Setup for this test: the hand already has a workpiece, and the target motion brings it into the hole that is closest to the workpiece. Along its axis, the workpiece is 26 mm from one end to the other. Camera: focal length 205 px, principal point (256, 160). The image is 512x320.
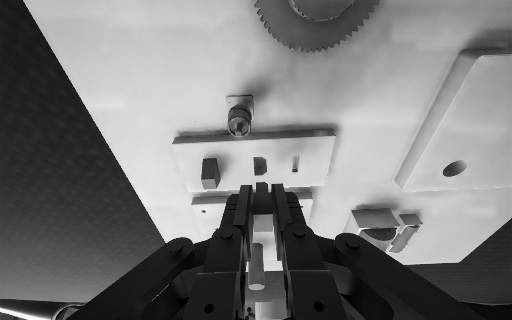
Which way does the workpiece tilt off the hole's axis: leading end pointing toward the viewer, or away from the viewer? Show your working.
Leading end at (262, 189)
20 mm back along its center line: (263, 214)
If it were straight, that would be at (263, 212)
The difference has a component of 2.1 px away from the viewer
At about 0.99 px/mm, that's 2.1 / 0.99 = 2.1 mm
Its back end leans asin(2.1 / 20) = 6° that way, so its leading end points toward the viewer
Final answer: toward
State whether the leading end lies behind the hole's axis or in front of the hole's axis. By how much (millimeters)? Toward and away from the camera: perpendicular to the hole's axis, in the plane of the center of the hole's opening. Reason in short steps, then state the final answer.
Leading end at (262, 189), hole at (260, 166)
Gap along the axis ≈ 20.8 mm
Pushed straight in, it lands at (260, 170)
Its miss has a component of 3.7 px away from the viewer
Scale that way ≈ 0.98 px/mm
Offset = 3.7 / 0.98 = 3.8 mm
Final answer: behind, 3.8 mm
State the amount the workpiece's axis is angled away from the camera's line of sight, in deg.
52°
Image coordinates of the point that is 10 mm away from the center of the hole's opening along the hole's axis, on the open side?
(261, 175)
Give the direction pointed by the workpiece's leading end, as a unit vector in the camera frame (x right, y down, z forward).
[0.00, -0.70, 0.72]
